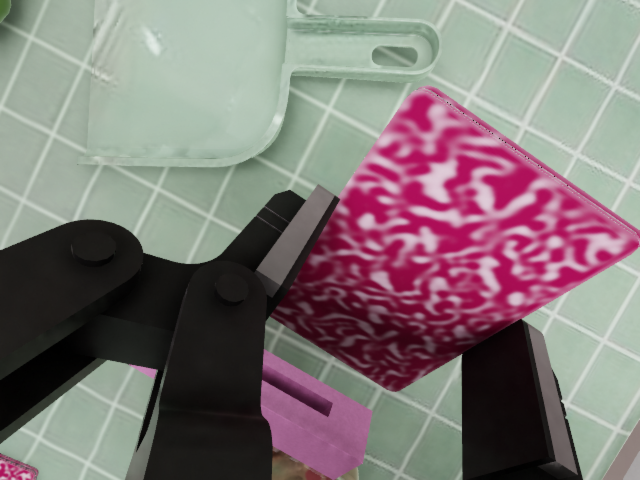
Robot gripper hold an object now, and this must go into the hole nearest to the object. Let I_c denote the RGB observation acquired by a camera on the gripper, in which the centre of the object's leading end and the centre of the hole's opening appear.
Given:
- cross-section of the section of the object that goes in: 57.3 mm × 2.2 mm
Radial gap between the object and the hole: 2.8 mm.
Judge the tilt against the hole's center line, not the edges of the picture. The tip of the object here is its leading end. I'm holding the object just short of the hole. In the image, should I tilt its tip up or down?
Down
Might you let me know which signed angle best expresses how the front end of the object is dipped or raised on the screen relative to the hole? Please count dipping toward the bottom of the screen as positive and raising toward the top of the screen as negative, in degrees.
-2.8°
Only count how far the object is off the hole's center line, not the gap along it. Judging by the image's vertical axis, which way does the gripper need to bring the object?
Up
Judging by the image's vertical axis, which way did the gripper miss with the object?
Down
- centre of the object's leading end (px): (328,350)
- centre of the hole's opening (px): (275,378)
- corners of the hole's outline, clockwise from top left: (224,341), (333,403), (328,417), (215,353)
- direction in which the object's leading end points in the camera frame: [-0.45, 0.62, 0.64]
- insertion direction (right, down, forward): [-0.41, 0.67, 0.61]
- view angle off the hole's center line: 30.5 deg
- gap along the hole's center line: 58.1 mm
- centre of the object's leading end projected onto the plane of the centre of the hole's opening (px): (274,411)
